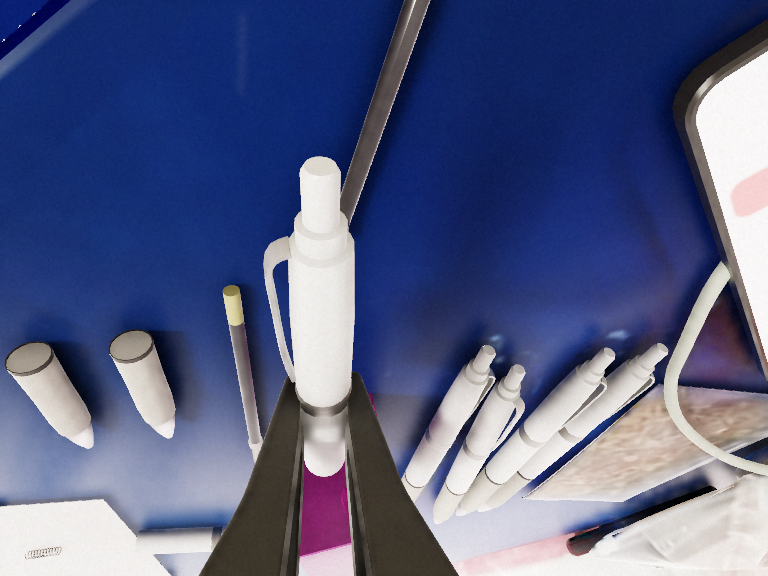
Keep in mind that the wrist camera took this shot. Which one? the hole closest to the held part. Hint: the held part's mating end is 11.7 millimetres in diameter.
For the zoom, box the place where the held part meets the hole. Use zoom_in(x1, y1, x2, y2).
zoom_in(260, 340, 490, 570)
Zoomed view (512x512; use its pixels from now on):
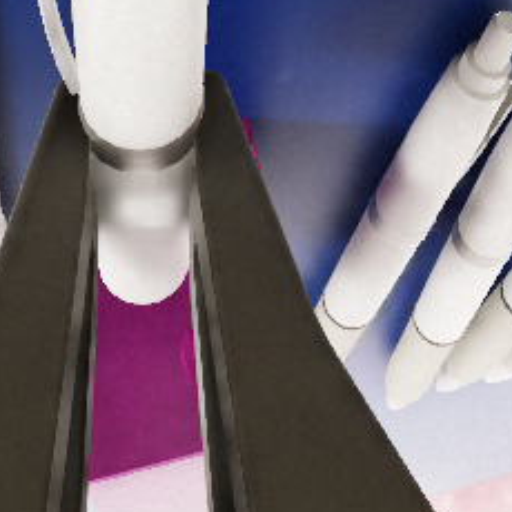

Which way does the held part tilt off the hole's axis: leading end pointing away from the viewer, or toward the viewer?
Away

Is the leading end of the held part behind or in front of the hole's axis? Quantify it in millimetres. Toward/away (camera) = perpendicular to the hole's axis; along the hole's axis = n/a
3.4 mm behind

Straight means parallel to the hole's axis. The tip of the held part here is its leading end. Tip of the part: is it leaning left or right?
Left.

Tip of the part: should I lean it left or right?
Right.
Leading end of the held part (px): (144, 258)
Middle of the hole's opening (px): (226, 347)
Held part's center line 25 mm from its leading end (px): (141, 171)
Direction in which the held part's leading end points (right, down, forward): [-0.08, 0.65, 0.76]
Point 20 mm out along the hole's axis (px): (215, 288)
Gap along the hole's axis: 26.9 mm
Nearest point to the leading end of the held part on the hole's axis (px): (211, 265)
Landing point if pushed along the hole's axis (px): (167, 341)
